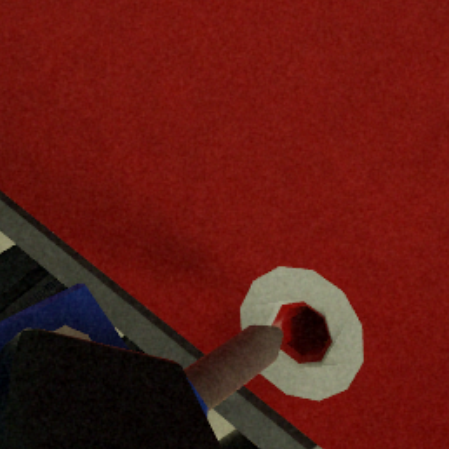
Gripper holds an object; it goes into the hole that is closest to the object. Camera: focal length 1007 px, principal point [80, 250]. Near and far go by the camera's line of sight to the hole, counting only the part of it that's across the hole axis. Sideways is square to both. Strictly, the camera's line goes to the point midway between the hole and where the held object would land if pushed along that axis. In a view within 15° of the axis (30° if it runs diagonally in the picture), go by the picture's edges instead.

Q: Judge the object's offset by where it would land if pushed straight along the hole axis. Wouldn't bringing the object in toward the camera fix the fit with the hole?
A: No
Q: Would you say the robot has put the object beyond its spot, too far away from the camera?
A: No
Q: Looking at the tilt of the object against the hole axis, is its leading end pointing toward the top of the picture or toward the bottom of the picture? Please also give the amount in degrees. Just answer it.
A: up, 3.3 degrees
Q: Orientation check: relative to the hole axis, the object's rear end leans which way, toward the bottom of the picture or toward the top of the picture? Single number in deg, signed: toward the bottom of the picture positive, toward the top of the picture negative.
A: 3.3
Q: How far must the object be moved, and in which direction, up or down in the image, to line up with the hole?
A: 2 mm down
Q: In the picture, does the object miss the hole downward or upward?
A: It misses upward in the picture.
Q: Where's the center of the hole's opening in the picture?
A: [299, 333]
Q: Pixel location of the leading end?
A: [277, 332]
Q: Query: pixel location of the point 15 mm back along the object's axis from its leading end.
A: [221, 372]
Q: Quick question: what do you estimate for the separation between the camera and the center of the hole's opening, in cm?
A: 15.1 cm
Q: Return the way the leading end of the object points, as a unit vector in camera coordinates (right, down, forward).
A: [0.62, -0.28, 0.73]
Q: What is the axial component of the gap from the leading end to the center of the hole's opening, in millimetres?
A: 7 mm
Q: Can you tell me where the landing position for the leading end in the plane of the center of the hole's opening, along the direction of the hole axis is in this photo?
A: [301, 318]
